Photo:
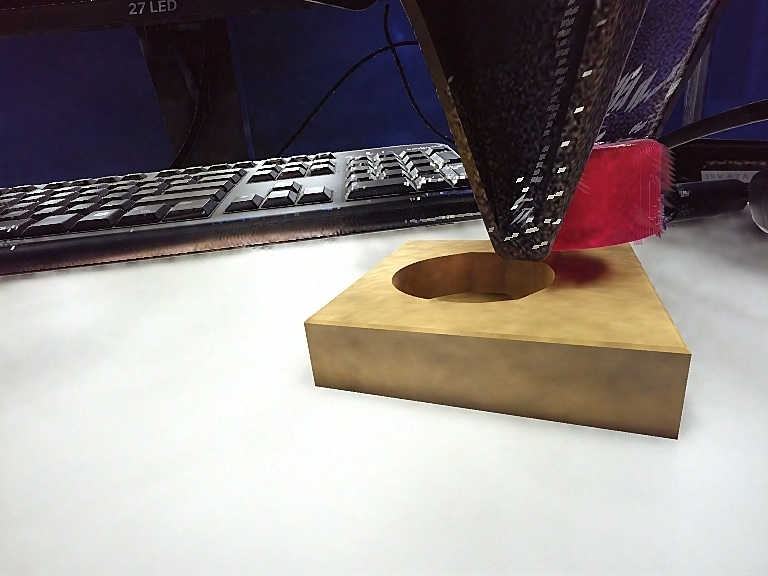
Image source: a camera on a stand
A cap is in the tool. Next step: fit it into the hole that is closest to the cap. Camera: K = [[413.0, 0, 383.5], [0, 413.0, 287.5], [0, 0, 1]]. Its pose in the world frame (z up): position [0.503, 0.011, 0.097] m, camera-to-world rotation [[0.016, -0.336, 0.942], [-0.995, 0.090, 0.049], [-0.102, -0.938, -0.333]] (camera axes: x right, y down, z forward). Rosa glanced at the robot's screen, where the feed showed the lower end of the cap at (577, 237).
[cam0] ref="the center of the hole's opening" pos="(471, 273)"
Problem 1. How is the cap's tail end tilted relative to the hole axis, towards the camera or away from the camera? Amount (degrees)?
3° away

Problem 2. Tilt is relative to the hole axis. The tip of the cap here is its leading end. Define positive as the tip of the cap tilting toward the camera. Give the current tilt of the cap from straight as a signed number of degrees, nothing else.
3

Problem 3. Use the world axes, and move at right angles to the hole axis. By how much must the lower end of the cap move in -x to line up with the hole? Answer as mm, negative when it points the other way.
-2

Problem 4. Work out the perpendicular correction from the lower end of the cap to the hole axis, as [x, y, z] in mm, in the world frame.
[2.3, 22.0, 0.0]

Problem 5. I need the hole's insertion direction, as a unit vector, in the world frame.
[0.00, 0.00, -1.00]

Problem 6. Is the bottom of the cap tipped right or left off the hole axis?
Right

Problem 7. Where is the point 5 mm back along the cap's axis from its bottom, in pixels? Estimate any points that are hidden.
(576, 214)

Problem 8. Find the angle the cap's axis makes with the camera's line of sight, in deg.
78

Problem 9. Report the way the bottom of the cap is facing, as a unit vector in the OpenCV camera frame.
[0.15, 0.95, 0.27]

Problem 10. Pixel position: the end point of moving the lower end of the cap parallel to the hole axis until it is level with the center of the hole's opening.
(575, 267)

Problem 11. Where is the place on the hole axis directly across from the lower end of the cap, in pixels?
(470, 245)

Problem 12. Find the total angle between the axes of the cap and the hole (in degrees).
5
